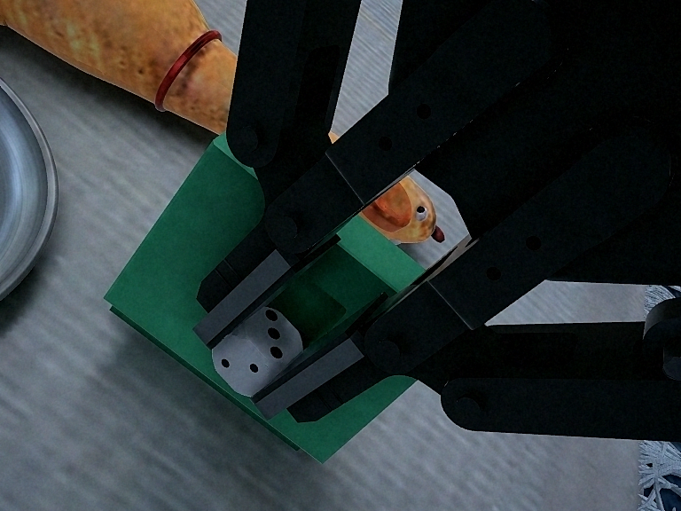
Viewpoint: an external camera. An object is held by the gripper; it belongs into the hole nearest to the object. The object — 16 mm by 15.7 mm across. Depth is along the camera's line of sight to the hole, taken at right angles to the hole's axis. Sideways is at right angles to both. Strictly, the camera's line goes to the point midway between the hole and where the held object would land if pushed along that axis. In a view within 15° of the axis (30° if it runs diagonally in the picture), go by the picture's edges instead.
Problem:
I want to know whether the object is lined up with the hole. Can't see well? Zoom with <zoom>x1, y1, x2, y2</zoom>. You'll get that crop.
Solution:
<zoom>190, 240, 430, 480</zoom>
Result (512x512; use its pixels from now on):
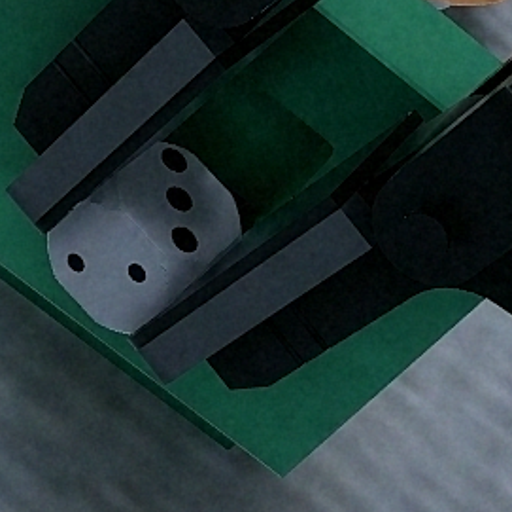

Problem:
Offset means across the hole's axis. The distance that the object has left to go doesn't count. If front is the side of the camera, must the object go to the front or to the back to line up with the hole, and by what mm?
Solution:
To the front, 3.9 mm.

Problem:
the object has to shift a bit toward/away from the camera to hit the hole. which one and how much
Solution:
toward, 3.9 mm

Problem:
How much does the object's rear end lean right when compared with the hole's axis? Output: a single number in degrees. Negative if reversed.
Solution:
-15

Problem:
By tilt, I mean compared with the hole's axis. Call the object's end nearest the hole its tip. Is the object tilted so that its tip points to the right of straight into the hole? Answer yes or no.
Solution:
yes

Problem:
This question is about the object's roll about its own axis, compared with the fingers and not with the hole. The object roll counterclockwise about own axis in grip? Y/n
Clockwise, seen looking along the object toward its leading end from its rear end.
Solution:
Yes

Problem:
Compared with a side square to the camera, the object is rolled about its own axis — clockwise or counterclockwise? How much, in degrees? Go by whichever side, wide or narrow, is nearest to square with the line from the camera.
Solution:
7° counterclockwise

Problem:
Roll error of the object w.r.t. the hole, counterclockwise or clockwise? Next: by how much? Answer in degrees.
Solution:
0°

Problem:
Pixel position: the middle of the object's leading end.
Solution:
[181, 207]

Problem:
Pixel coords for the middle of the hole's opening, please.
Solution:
[222, 149]

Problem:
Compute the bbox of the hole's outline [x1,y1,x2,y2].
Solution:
[110, 40, 338, 250]

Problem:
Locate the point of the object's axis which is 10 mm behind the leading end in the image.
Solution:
[135, 244]

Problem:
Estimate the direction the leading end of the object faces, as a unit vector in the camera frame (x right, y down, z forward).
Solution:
[0.45, -0.32, 0.83]

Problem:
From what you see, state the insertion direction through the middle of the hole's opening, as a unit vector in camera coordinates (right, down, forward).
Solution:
[0.21, -0.42, 0.88]

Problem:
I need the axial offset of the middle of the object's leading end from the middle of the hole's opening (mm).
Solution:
9.5

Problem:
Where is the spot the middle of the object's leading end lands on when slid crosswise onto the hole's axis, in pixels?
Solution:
[200, 188]

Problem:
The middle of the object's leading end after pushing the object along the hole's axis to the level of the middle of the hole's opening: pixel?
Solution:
[203, 168]

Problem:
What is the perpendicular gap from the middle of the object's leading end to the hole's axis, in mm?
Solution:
4.0
